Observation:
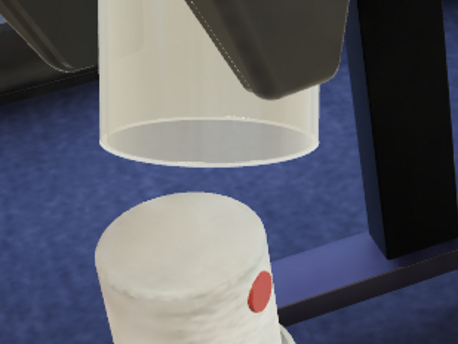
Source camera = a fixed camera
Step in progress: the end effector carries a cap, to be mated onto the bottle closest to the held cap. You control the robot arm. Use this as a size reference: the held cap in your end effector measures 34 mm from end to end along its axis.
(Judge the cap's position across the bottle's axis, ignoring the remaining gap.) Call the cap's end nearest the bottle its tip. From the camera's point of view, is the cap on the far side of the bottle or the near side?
The far side

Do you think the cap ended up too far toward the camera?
No

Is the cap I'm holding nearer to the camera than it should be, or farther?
It's farther than it should be.

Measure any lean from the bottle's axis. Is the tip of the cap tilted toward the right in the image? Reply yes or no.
no

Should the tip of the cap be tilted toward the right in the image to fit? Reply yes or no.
yes

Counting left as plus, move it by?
4.8 mm

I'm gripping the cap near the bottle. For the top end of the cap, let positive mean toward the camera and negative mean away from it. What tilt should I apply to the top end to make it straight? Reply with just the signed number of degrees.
20
